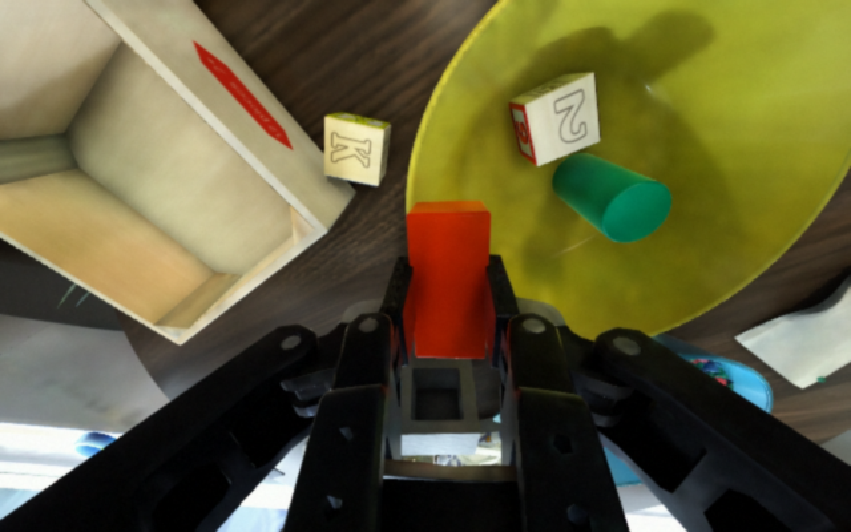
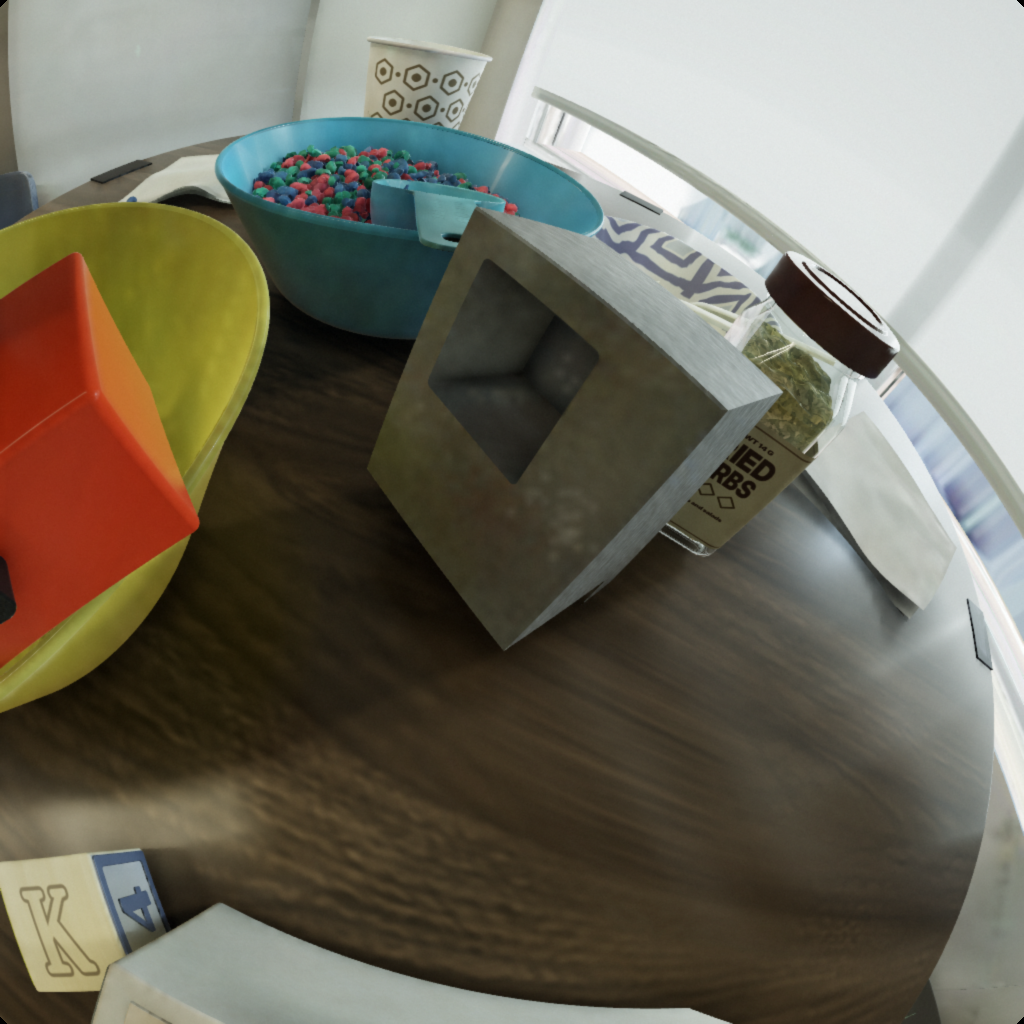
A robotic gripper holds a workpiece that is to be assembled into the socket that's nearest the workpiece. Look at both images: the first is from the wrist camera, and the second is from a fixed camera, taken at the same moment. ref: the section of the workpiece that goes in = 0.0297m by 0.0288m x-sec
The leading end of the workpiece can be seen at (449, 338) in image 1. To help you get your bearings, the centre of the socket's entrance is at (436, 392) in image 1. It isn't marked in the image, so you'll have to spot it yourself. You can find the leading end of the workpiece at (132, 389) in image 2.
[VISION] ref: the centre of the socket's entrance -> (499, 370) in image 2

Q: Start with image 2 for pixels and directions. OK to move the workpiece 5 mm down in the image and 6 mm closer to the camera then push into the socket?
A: Not yet. Swing the workpiece's back end 17° up in the image and 15° closer to the camera, pivoting on its leading end. Roll it 4° counterclockwise, as seen from its back end. Then make that move, and slide it straight in.

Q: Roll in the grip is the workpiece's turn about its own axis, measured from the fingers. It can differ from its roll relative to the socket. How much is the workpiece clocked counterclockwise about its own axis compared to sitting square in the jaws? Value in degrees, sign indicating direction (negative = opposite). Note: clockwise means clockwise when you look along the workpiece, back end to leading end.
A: -1
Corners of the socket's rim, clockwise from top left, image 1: (412, 368), (459, 367), (464, 419), (410, 420)
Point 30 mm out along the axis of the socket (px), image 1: (435, 369)
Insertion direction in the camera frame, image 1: [0.05, 0.72, 0.69]
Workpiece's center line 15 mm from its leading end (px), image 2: (40, 450)
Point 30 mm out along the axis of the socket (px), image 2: (356, 388)
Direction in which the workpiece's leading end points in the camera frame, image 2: [0.78, -0.49, 0.40]
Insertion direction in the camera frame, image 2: [0.65, -0.27, 0.71]
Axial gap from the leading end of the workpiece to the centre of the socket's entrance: 60 mm
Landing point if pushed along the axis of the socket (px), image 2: (475, 345)
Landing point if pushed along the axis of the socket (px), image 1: (448, 392)
